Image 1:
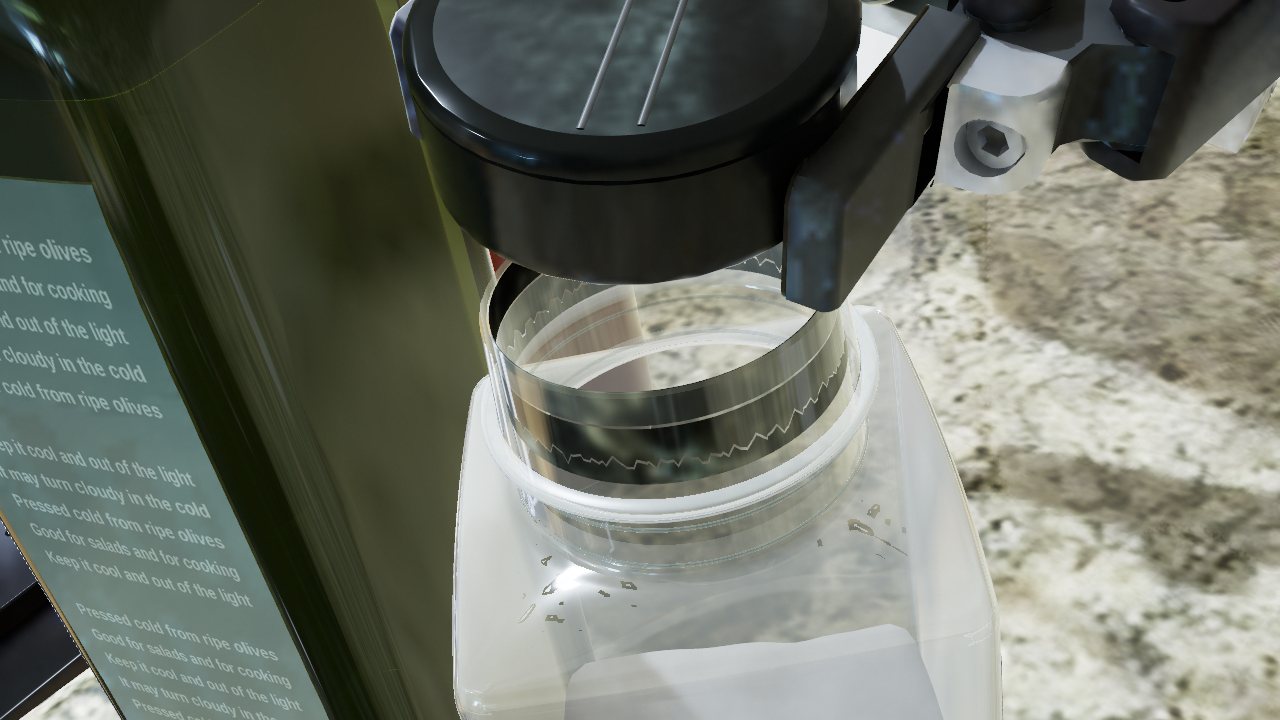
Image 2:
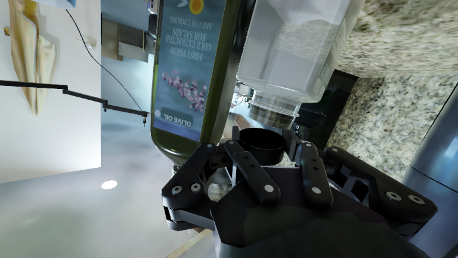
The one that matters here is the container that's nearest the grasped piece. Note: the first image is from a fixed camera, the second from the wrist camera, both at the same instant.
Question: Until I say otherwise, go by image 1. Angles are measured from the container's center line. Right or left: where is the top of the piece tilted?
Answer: right
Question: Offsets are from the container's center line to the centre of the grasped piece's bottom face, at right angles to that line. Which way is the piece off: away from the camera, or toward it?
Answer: away
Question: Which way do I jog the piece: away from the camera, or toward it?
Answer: toward
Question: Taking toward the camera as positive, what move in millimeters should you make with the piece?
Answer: 8 mm
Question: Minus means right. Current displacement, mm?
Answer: -1 mm
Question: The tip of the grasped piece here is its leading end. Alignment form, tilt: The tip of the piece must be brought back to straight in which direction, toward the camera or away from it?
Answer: The tip must be brought back 12° toward the camera.
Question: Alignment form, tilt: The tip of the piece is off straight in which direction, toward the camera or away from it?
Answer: The tip is off straight by 12° away from the camera.
